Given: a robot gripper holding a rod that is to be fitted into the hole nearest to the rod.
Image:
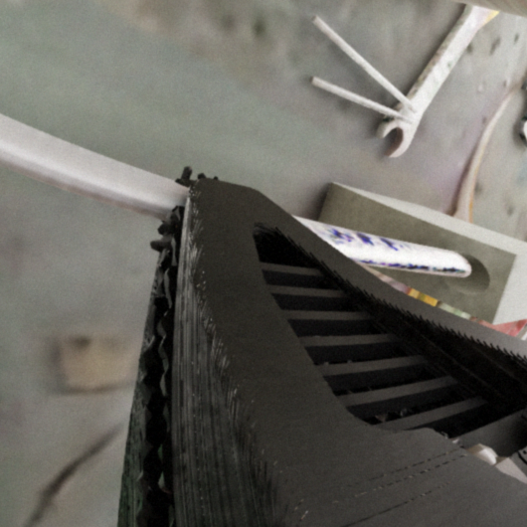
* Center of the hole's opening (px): (462, 272)
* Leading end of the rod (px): (454, 263)
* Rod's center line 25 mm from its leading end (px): (395, 254)
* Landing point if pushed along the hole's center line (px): (462, 264)
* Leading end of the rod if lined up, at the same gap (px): (454, 272)

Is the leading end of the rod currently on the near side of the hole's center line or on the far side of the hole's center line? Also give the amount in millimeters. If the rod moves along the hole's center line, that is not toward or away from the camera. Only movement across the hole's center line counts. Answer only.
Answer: Far side, 0.1 mm

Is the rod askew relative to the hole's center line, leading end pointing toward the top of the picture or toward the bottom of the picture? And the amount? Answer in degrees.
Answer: Down, 3 degrees

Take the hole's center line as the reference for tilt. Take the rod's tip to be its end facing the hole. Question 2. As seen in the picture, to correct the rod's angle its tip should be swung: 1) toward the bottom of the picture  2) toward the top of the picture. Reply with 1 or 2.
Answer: 2

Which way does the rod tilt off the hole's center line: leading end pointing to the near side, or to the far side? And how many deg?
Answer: Near side, 5 degrees

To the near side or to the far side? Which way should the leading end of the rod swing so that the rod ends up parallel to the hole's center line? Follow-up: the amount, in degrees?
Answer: Far side, 5 degrees
